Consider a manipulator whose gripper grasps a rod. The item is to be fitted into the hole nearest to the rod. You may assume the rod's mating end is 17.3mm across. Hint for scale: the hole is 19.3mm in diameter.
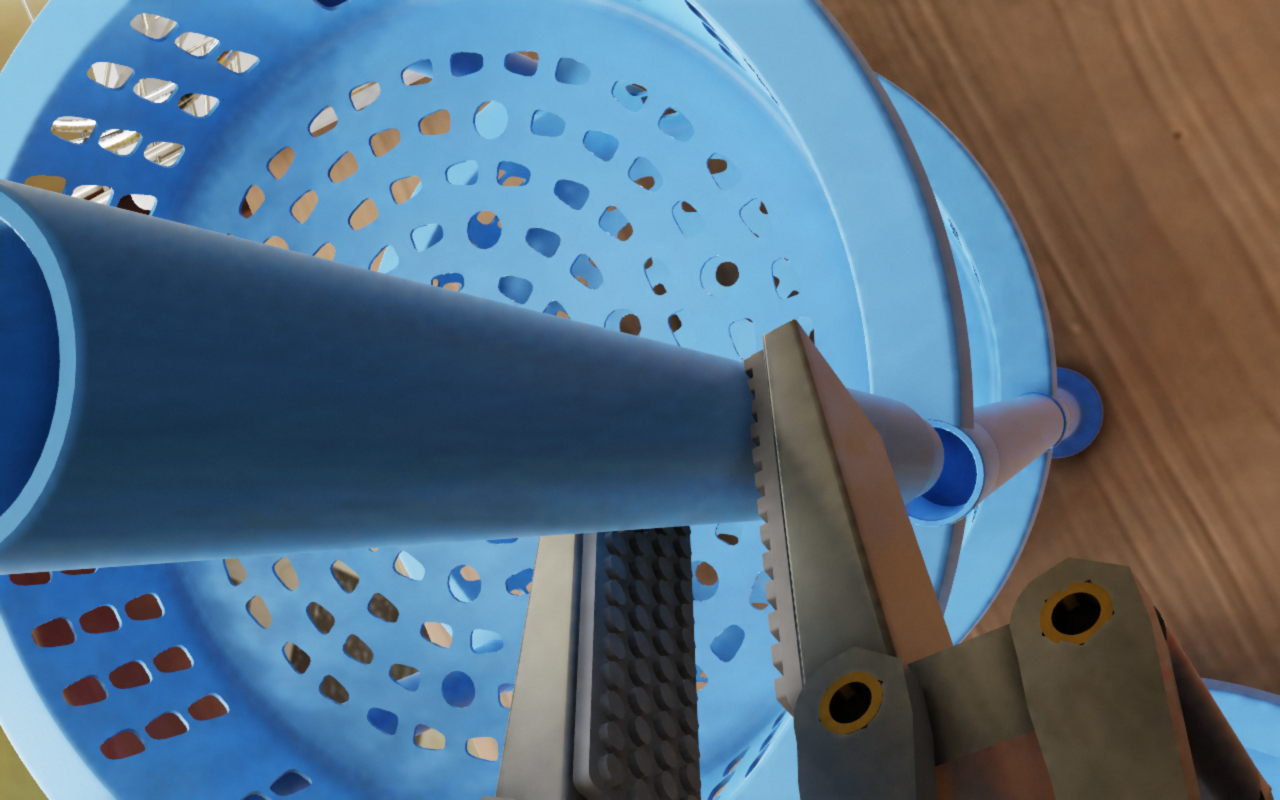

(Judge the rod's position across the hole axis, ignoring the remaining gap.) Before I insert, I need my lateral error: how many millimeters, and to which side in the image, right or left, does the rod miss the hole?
2.4 mm, left
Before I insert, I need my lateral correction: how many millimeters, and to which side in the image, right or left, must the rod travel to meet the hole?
2.4 mm, right
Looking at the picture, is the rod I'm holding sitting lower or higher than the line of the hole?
higher
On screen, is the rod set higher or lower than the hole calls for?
higher
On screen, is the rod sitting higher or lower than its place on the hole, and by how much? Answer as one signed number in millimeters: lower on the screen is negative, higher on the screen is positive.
+4.7 mm
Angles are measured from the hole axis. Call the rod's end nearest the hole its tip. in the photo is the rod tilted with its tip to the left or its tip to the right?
right
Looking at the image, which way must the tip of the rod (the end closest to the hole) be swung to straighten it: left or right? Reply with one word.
left
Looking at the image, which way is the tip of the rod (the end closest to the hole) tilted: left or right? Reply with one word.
right
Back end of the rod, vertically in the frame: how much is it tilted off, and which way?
5°, up
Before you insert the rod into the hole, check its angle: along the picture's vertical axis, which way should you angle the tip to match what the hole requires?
Up
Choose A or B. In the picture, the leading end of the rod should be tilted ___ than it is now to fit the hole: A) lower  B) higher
B
